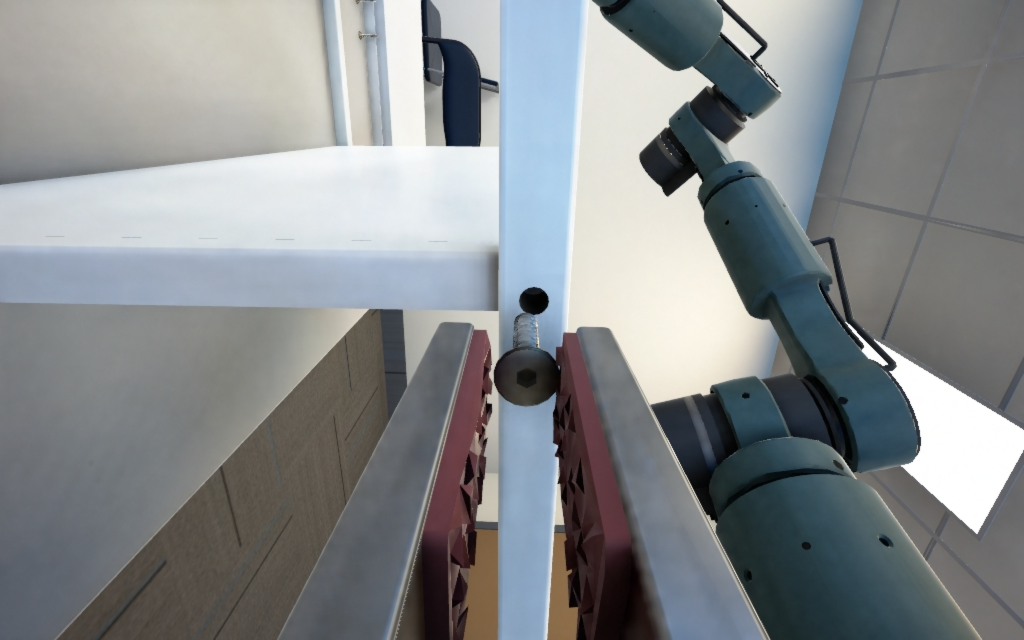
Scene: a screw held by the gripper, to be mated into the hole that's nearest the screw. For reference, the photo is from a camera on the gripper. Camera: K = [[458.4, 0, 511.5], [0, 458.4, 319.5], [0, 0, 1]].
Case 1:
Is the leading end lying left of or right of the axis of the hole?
Left

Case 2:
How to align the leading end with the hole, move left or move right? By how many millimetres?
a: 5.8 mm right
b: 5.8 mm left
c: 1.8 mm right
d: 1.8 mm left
c

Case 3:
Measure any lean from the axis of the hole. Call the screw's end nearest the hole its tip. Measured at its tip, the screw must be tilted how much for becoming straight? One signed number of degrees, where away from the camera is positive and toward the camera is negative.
-4°

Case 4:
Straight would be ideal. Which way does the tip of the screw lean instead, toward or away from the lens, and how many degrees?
Away from the lens, 4°

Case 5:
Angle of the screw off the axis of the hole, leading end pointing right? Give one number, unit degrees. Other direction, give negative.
-1

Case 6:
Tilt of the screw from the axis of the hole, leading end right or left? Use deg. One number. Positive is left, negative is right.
1

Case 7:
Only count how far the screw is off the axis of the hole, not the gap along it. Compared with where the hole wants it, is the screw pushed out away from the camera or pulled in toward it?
Pushed out

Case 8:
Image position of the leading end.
(525,322)

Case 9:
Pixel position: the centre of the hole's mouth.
(533,301)

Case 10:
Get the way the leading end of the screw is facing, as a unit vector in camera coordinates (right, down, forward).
[0.02, -0.33, 0.94]

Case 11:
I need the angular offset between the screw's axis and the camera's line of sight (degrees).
19 degrees

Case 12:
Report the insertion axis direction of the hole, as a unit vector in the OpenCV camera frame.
[0.03, -0.39, 0.92]

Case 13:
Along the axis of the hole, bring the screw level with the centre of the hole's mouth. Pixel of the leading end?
(525,313)

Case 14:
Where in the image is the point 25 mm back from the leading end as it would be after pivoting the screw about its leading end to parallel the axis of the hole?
(524,385)
